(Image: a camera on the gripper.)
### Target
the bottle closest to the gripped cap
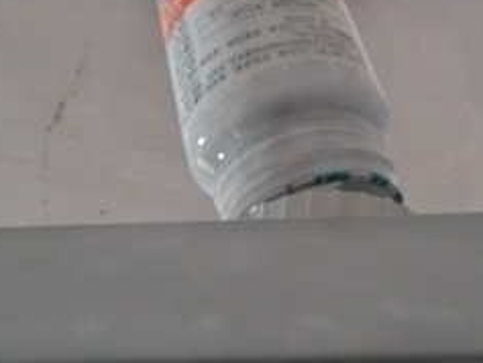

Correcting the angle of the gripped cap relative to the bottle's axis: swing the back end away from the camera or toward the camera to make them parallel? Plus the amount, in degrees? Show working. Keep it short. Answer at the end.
If it were straight, the gripped cap would be seen about 65° from end-on
It's seen about 55° from end-on
Its back end leans 65 - 55 = 10° toward the camera, so its leading end points away from the camera
Answer: away, 10°

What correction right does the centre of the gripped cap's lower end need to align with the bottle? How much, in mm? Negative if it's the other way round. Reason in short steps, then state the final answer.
Leading end at (333, 261), bottle at (318, 229)
Gap along the axis ≈ 8.1 mm
Pushed straight on, it lands at (322, 224)
Its miss has a component of 4.7 px right
Scale that way ≈ 5.15 px/mm
Offset = 4.7 / 5.15 = 0.9 mm
Answer: -0.9

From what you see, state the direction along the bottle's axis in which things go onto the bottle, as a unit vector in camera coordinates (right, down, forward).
[-0.28, -0.78, 0.57]

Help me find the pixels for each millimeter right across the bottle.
5.1
